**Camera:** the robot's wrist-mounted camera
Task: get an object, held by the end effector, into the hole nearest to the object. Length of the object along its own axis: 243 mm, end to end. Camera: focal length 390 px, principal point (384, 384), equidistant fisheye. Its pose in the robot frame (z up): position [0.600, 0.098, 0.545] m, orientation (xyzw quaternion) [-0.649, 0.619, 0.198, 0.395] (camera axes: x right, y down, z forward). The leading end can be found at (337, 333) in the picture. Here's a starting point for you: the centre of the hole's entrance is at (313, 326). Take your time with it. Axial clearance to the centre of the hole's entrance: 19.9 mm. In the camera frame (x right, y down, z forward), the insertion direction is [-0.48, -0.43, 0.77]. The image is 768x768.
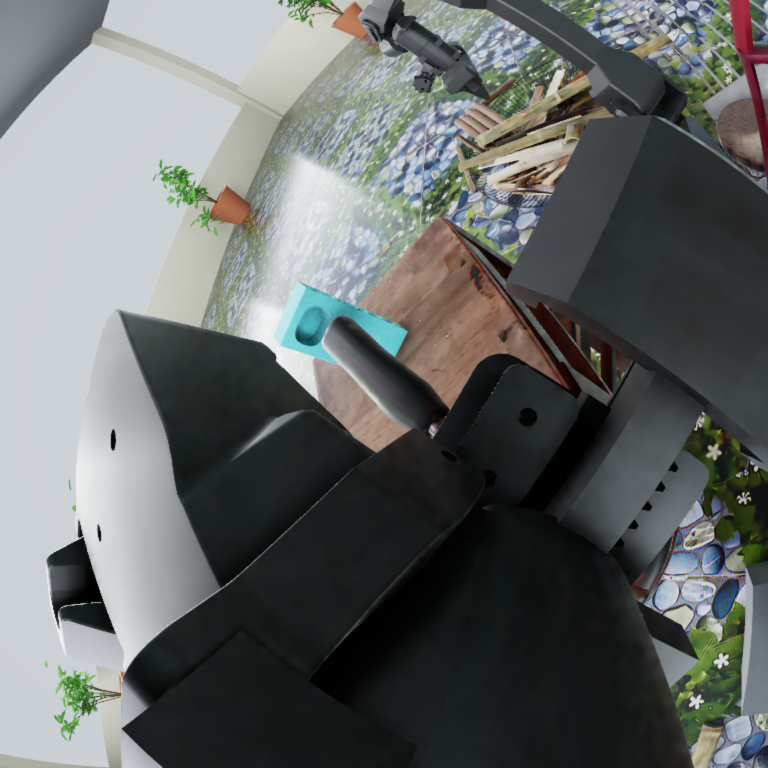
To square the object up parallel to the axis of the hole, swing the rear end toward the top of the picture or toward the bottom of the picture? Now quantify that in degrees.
1° up
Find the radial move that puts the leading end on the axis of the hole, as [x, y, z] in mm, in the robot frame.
[-4.5, 2.7, 10.9]
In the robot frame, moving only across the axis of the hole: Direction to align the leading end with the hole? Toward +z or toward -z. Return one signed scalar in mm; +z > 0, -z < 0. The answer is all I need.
10.9
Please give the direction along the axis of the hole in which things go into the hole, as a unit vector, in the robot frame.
[0.51, 0.86, 0.00]
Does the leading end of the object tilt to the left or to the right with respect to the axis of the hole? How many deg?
1° right
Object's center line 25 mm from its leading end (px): (351, 346)
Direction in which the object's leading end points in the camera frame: [-0.46, -0.45, 0.77]
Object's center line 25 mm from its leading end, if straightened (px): (352, 345)
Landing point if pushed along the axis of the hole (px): (328, 325)
